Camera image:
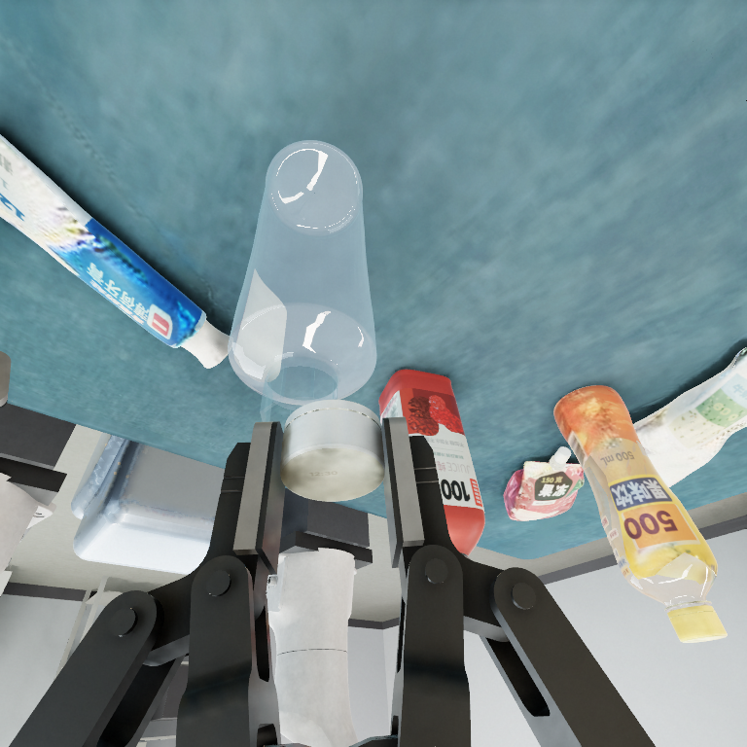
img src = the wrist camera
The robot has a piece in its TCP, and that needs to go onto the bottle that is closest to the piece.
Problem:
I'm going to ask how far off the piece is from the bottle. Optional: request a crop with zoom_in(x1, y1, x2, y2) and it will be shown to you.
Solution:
zoom_in(210, 310, 490, 590)
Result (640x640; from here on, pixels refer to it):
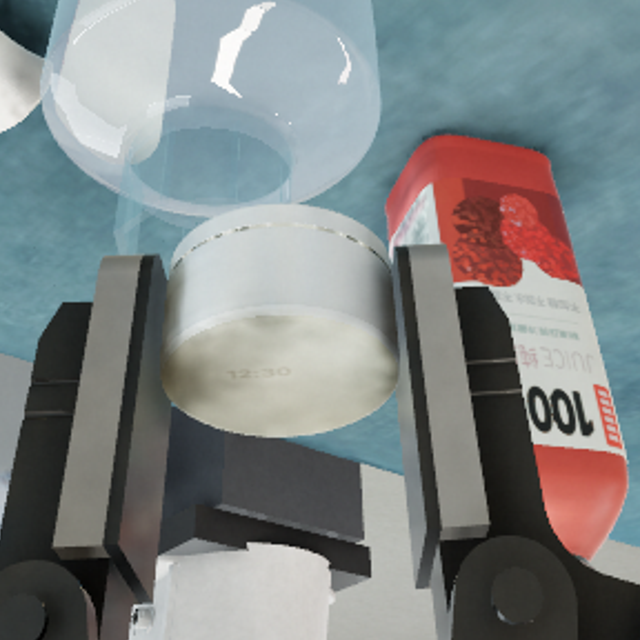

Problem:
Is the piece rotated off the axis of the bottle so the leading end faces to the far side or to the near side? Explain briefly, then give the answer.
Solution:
If it were straight, the piece would be seen about 57° from end-on
It's seen about 54° from end-on
Its rear end leans 57 - 54 = 3° to the near side, so its leading end points to the far side
=> Far side
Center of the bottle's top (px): (205, 251)
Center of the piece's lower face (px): (282, 273)
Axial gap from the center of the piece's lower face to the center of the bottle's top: 4.2 mm
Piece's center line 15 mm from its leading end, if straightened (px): (281, 369)
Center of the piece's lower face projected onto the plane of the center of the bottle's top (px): (282, 249)
